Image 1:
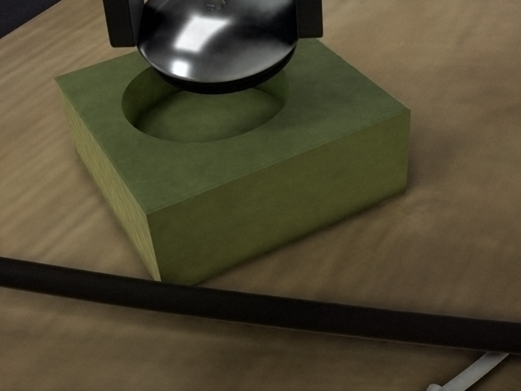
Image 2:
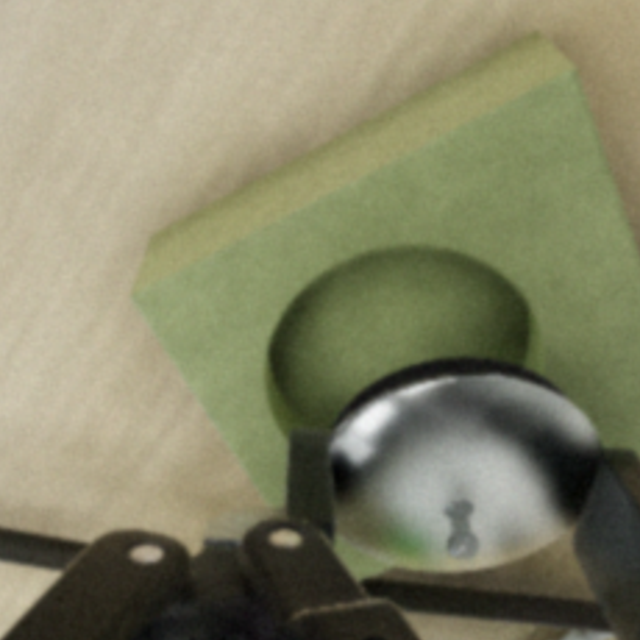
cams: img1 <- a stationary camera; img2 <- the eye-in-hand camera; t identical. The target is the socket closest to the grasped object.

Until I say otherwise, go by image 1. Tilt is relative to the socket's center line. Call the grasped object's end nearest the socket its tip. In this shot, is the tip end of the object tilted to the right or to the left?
It's tilted to the right.

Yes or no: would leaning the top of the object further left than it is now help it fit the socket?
no

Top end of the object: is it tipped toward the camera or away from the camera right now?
toward

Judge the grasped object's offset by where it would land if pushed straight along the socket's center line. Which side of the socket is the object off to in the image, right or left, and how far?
Right, 7.1 mm

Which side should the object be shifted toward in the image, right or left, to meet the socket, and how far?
Left, 7.1 mm

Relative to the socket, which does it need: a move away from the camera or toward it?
away

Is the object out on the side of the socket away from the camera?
No

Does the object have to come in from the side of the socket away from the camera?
No
